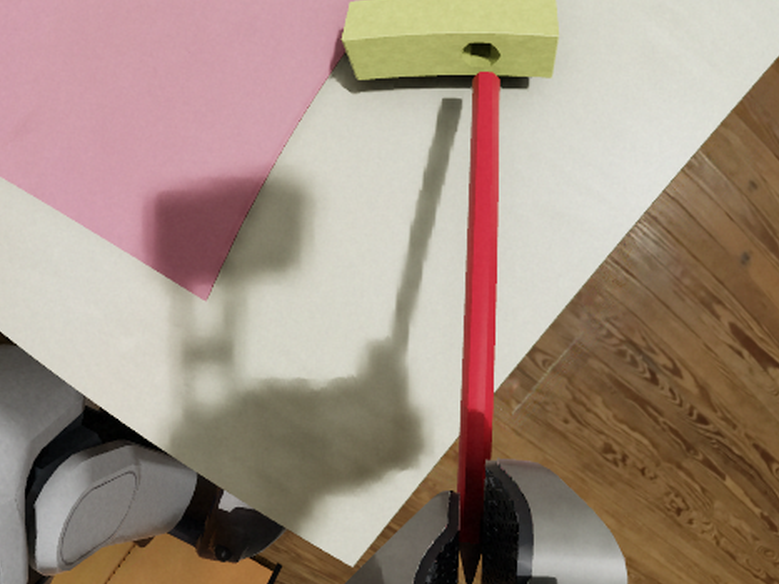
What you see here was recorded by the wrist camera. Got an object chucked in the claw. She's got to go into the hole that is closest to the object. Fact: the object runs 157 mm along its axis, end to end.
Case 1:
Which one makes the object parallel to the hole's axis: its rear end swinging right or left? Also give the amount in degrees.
0°

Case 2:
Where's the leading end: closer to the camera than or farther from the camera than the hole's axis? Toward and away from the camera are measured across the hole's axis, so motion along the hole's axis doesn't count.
Farther
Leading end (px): [486, 79]
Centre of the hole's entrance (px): [480, 54]
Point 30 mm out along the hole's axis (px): [478, 121]
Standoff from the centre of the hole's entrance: 10.2 mm
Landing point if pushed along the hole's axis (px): [486, 58]
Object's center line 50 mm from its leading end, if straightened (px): [483, 207]
